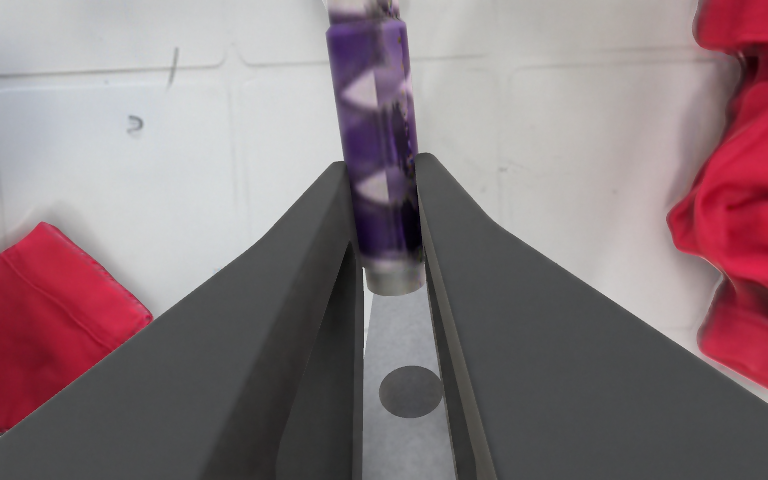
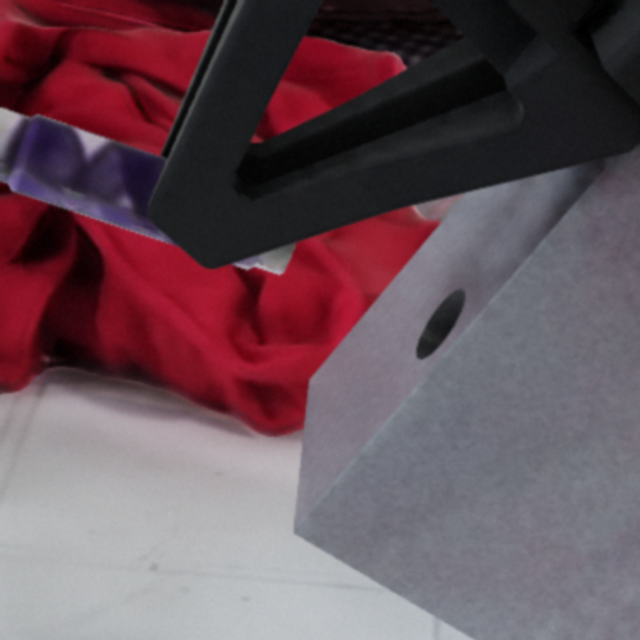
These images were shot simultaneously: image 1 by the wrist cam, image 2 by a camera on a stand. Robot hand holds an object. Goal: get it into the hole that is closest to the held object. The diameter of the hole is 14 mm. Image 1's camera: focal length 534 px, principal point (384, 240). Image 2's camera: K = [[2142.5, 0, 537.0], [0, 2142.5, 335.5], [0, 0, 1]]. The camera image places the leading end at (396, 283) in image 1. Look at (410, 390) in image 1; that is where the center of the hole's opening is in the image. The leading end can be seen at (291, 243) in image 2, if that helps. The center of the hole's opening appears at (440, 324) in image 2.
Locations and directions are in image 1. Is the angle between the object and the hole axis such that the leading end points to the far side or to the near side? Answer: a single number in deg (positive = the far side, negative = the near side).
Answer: -15
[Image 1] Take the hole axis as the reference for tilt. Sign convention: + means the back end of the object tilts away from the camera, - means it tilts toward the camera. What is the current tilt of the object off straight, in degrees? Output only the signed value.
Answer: +15
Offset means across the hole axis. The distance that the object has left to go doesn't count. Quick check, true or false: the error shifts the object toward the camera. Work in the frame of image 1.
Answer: False
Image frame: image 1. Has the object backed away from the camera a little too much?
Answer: Yes
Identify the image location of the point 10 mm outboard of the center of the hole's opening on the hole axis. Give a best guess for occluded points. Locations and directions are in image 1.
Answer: (407, 359)
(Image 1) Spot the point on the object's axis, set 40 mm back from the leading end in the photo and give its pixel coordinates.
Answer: (369, 62)
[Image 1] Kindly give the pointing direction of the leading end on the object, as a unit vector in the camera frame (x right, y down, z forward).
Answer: [0.12, 0.92, 0.36]
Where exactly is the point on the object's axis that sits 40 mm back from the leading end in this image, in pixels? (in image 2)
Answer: (56, 163)
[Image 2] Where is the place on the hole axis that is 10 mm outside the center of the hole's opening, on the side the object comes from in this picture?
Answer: (393, 293)
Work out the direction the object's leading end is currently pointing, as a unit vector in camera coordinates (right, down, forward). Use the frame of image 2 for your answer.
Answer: [0.91, 0.31, 0.26]
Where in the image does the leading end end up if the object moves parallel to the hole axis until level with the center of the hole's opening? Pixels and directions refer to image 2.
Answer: (433, 334)
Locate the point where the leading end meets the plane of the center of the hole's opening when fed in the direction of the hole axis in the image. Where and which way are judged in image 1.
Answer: (408, 383)
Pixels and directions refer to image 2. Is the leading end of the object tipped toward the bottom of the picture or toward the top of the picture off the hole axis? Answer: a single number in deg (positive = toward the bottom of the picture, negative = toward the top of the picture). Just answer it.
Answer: -14
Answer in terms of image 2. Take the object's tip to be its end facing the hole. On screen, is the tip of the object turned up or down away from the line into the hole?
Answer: up
